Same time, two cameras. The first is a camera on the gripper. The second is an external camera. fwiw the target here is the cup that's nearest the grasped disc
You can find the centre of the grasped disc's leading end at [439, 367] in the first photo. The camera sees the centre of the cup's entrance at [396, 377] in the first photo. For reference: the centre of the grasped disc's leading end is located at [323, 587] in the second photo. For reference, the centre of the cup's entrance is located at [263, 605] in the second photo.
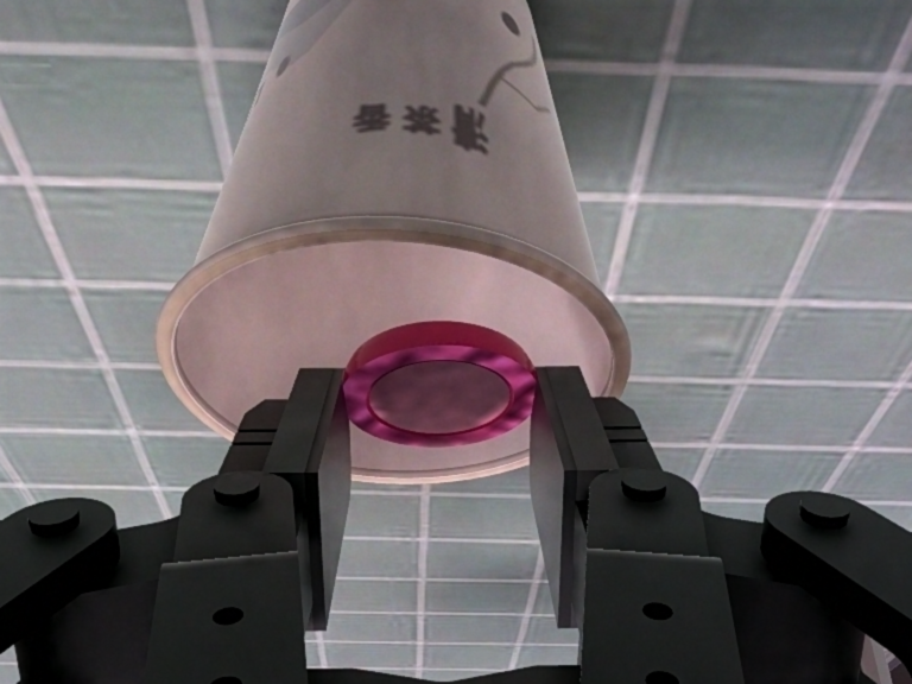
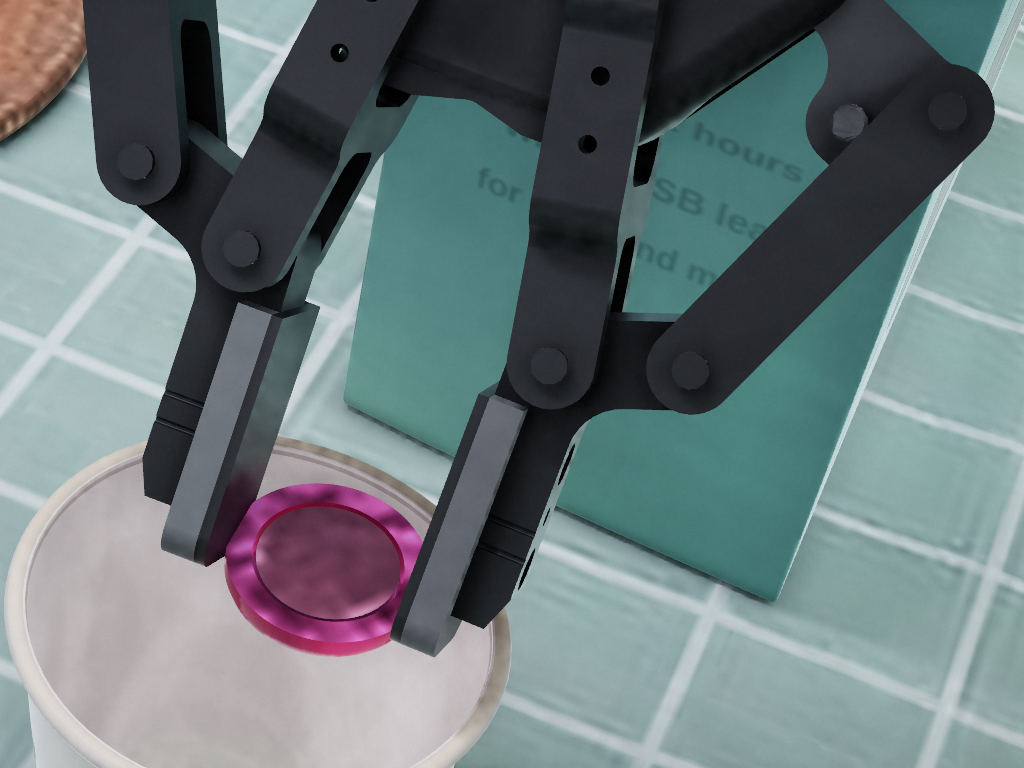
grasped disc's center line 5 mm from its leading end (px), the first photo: [439, 395]
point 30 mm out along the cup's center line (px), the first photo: [388, 554]
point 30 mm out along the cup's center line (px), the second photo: [286, 461]
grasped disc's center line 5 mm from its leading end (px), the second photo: [327, 565]
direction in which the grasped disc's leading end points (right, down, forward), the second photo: [-0.18, 0.70, 0.69]
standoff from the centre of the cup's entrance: 1.8 mm
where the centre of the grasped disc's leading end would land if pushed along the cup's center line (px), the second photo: [321, 596]
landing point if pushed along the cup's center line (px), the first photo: [439, 357]

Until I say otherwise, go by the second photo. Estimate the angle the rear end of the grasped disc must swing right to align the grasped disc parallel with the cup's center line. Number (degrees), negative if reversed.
-0.9

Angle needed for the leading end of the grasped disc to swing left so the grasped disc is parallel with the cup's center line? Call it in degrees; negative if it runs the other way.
-0.9

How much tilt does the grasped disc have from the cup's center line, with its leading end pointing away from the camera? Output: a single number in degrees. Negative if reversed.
1.0

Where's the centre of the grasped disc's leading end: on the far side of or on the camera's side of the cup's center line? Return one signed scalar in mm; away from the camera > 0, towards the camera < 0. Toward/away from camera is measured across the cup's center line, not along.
3.6

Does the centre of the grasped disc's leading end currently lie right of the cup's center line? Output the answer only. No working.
yes

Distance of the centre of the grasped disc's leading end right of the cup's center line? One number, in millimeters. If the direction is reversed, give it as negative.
8.1
